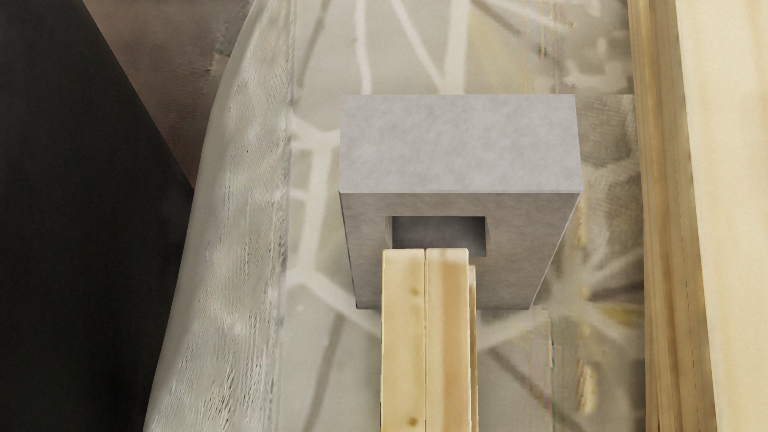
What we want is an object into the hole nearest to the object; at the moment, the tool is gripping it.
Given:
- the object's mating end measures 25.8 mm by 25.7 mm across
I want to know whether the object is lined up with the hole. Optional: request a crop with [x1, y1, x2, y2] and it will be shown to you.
[280, 152, 560, 432]
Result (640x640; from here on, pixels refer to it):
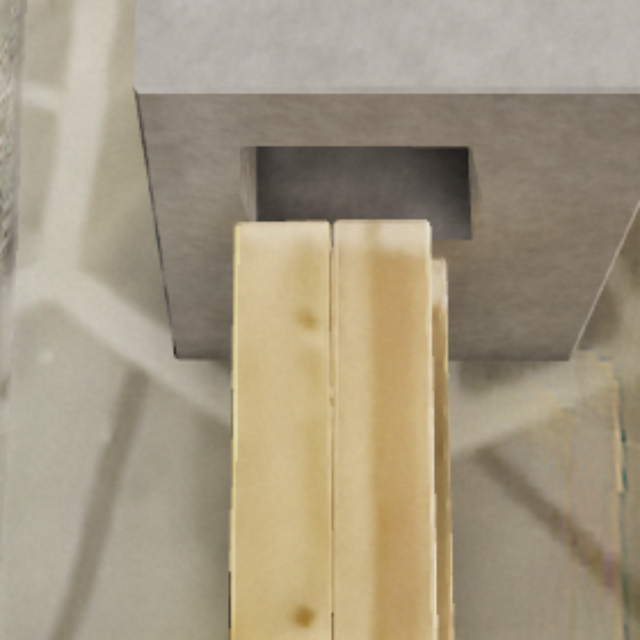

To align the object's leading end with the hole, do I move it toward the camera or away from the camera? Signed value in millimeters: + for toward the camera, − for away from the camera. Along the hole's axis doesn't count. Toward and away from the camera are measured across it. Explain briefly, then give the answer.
Leading end at x=343, y=254, hole at x=361, y=195
Gap along the axis ≈ 2.7 mm
Pushed straight in, it lands at x=342, y=234
Its miss has a component of 38.3 px away from the camera
Scale that way ≈ 3.02 px/mm
Offset = 38.3 / 3.02 = 12.7 mm
Answer: 12.7

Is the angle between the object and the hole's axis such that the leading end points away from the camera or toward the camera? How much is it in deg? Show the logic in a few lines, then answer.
If it were straight, the object would be seen about 69° from end-on
It's seen about 70° from end-on
Its back end leans 70 - 69 = 1° away from the camera, so its leading end points toward the camera
Answer: Toward, 1°

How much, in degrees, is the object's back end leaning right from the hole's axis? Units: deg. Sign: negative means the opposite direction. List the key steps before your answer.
Leading end at x=343, y=254
30 mm back along its center line: x=344, y=491
If it were straight, that would be at x=346, y=490
The difference has a component of 2.0 px left
At about 8.39 px/mm, that's 2.0 / 8.39 = 0.2 mm
Its back end leans asin(0.2 / 30) = 0° that way
Answer: 0

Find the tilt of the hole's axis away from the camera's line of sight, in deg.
68°

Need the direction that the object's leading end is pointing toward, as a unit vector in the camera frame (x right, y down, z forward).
[0.01, -0.92, 0.39]
